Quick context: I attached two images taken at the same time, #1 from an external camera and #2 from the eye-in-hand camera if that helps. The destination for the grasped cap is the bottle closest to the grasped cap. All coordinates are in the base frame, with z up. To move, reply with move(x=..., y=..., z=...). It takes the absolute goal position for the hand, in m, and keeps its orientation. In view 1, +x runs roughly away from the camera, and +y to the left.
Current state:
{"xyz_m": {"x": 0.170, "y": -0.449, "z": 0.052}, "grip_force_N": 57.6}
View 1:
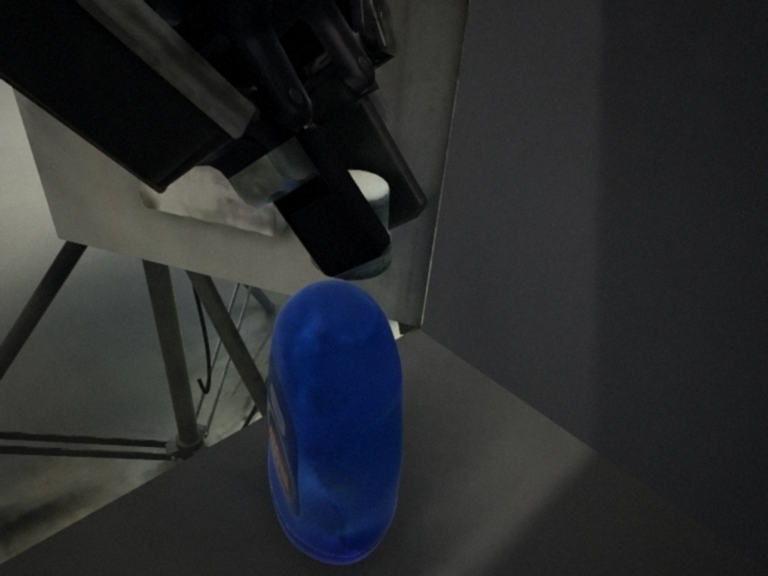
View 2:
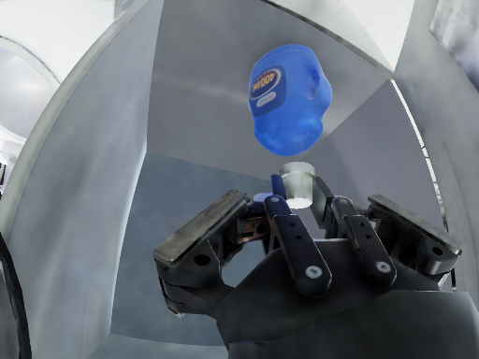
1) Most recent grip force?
57.6 N
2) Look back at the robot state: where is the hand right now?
{"x": 0.170, "y": -0.449, "z": 0.052}
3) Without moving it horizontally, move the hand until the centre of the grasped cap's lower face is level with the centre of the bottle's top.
move(x=0.170, y=-0.449, z=0.037)
